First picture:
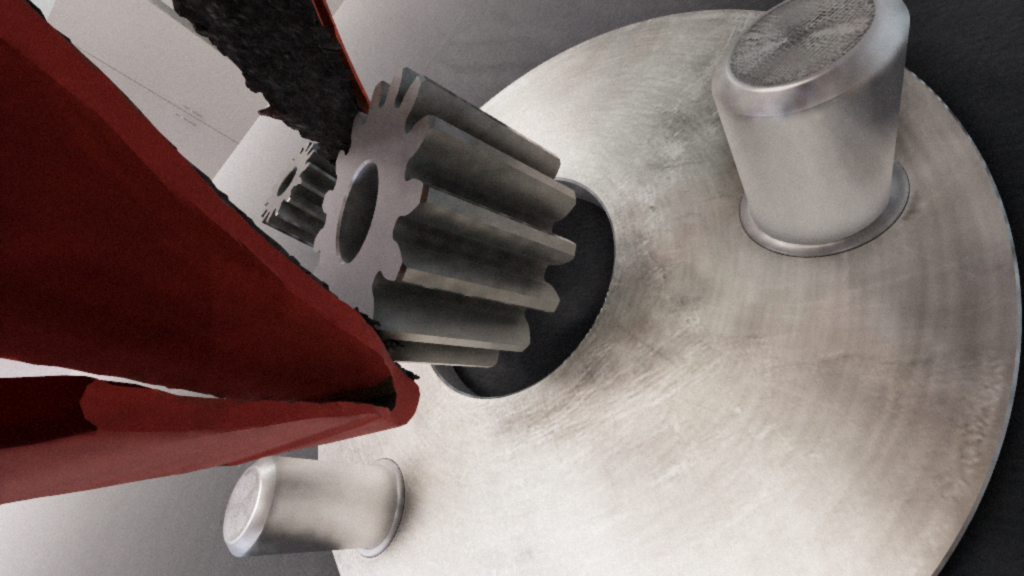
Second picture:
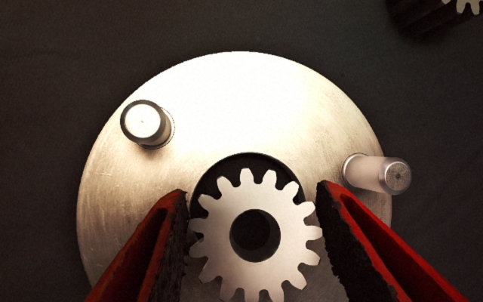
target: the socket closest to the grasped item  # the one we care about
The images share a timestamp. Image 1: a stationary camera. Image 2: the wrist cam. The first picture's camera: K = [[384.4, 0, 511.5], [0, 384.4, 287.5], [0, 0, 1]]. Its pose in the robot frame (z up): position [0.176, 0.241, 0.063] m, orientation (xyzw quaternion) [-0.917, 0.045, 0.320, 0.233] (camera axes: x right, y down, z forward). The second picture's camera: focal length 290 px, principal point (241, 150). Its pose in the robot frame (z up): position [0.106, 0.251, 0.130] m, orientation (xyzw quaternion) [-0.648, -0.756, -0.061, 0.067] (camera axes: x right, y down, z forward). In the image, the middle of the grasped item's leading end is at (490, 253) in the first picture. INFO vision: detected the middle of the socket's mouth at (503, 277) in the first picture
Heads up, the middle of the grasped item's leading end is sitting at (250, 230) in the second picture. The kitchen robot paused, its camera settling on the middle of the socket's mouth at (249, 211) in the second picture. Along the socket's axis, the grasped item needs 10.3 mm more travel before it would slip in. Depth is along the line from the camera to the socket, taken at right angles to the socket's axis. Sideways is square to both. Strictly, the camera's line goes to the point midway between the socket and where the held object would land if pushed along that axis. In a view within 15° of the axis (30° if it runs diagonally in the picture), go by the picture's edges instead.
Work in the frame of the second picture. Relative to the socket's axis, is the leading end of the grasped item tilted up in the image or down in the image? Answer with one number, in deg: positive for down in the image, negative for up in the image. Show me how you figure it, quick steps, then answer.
Leading end at (250, 230)
20 mm back along its center line: (254, 233)
If it were straight, that would be at (263, 246)
The difference has a component of 12.8 px up in the image
At about 3.07 px/mm, that's 12.8 / 3.07 = 4.2 mm
Its tail end leans asin(4.2 / 20) = 12° that way, so its leading end points down in the image
=> 12

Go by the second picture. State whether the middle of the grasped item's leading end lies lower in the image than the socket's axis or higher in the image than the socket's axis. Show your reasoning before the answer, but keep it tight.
Leading end at (250, 230), socket at (249, 211)
Gap along the axis ≈ 10.3 mm
Pushed straight in, it lands at (245, 223)
Its miss has a component of 11.5 px down in the image
Scale that way ≈ 2.33 px/mm
Offset = 11.5 / 2.33 = 4.9 mm
=> lower
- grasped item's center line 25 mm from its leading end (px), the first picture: (357, 212)
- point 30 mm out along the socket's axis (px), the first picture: (388, 200)
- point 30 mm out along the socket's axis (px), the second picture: (268, 231)
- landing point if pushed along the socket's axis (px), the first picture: (522, 276)
